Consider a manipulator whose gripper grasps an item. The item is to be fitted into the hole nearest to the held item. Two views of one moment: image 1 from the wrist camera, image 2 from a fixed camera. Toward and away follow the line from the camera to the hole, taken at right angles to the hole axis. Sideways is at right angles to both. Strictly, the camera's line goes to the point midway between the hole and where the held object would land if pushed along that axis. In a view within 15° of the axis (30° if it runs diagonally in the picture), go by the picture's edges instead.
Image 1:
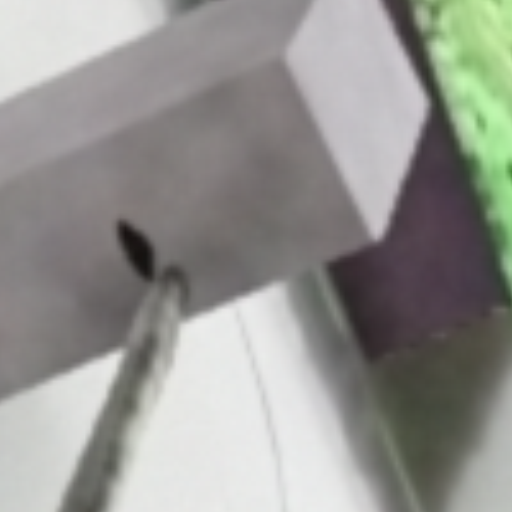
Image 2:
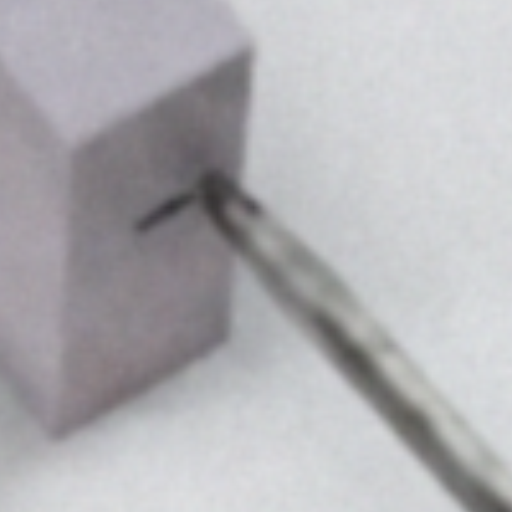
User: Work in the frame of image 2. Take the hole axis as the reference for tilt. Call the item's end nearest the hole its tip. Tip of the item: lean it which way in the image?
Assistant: Right

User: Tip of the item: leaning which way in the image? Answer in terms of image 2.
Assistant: Left

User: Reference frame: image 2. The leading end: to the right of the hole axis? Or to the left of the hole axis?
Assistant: right

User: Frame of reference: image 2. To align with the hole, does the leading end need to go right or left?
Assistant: left

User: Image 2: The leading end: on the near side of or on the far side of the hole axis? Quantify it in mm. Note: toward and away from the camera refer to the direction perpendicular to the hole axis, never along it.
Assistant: near side, 1.3 mm

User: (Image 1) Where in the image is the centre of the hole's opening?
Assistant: (138, 249)

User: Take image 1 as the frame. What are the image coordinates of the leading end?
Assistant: (180, 272)

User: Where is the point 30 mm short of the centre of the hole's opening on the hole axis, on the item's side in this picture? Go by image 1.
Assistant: (61, 381)

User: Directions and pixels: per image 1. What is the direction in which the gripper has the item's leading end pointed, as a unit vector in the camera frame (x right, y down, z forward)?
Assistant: [0.13, -0.54, 0.83]

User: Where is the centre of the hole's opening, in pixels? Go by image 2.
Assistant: (166, 210)

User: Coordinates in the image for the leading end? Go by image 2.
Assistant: (203, 179)

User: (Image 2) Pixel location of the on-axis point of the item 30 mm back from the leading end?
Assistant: (441, 436)

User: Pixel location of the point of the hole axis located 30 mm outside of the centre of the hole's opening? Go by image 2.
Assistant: (382, 481)

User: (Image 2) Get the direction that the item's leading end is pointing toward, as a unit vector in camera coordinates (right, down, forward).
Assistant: [-0.60, -0.68, 0.41]

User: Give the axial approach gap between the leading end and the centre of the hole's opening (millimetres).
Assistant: 0.4 mm

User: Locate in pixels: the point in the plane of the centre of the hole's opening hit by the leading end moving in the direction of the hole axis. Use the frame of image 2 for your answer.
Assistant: (200, 175)

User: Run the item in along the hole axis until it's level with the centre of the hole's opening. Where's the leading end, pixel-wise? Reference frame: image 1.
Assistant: (181, 270)
